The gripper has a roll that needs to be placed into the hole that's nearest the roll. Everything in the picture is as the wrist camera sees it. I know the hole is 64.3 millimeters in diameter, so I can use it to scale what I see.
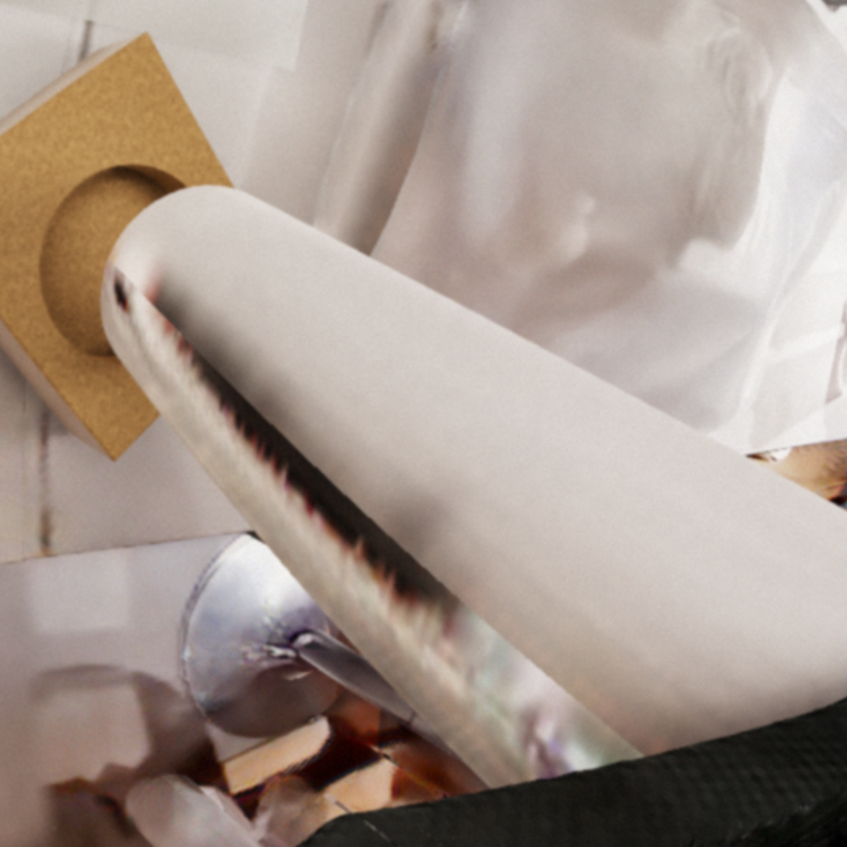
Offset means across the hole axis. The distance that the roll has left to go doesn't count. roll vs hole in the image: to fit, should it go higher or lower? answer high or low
high
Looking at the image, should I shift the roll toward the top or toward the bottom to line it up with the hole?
Shift it toward the top of the image.
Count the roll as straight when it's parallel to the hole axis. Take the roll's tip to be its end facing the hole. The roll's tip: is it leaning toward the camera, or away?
away
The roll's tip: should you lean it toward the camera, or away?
toward
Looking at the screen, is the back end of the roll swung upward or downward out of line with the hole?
downward
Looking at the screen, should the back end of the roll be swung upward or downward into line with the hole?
upward
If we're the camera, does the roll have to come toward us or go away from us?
toward us
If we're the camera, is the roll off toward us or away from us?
away from us
